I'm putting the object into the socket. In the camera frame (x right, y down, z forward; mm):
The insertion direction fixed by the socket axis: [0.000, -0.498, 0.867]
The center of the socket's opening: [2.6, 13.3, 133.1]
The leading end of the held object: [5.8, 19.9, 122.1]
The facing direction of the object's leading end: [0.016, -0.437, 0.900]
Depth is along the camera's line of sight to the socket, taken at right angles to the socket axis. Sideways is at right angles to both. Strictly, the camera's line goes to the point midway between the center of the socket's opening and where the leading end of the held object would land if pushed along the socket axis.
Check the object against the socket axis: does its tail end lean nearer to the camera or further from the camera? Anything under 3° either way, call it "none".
Nearer

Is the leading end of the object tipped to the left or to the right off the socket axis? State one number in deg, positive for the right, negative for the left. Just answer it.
1

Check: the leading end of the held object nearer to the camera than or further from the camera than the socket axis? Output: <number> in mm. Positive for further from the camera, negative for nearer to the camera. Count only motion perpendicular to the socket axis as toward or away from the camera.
0.5

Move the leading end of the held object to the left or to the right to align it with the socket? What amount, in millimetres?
Left, 3.2 mm
